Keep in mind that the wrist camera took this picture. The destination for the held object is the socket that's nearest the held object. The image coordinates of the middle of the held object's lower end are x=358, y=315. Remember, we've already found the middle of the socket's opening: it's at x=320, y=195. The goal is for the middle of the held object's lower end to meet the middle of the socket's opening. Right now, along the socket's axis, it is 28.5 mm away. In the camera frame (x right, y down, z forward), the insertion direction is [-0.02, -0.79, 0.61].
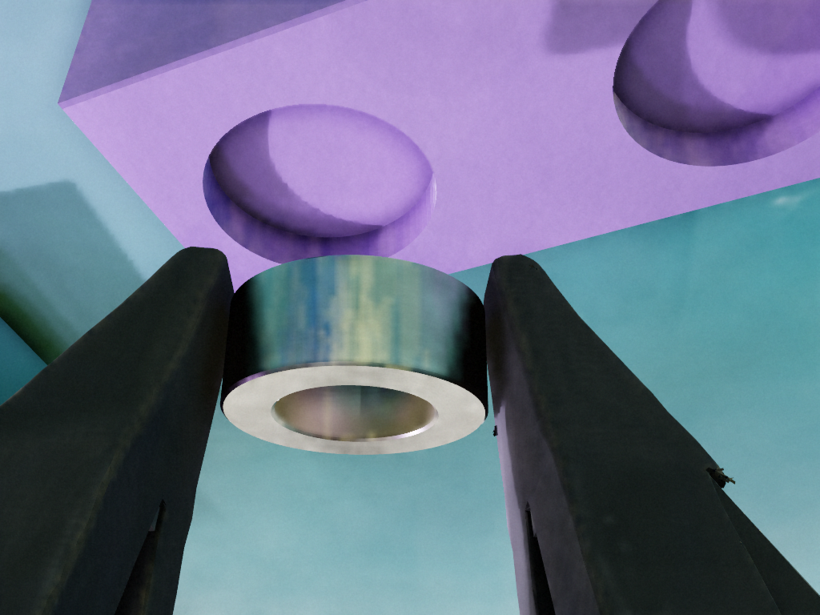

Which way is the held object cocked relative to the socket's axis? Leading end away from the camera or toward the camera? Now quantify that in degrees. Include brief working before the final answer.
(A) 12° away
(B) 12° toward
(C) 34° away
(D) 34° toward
Leading end at x=358, y=315
10 mm back along its center line: x=355, y=411
If it were straight, that would be at x=356, y=401
The difference has a component of 11.4 px away from the camera
At about 5.67 px/mm, that's 11.4 / 5.67 = 2.0 mm
Its rear end leans asin(2.0 / 10) = 12° that way, so its leading end points toward the camera
Final answer: B

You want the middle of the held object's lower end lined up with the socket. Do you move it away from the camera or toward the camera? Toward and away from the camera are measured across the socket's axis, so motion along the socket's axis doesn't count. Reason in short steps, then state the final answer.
Leading end at x=358, y=315, socket at x=320, y=195
Gap along the axis ≈ 28.5 mm
Pushed straight in, it lands at x=362, y=124
Its miss has a component of 73.2 px toward the camera
Scale that way ≈ 5.99 px/mm
Offset = 73.2 / 5.99 = 12.2 mm
Final answer: Away

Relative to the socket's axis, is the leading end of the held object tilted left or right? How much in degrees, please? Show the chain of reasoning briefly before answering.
Leading end at x=358, y=315
10 mm back along its center line: x=355, y=411
If it were straight, that would be at x=356, y=401
The difference has a component of 0.8 px left
At about 10.74 px/mm, that's 0.8 / 10.74 = 0.1 mm
Its rear end leans asin(0.1 / 10) = 1° that way, so its leading end points right
Final answer: Right, 1°
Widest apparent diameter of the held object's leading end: 255 px
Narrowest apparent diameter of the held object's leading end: 111 px
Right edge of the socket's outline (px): x=435, y=201
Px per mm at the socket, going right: 7.8
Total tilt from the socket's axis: 12°
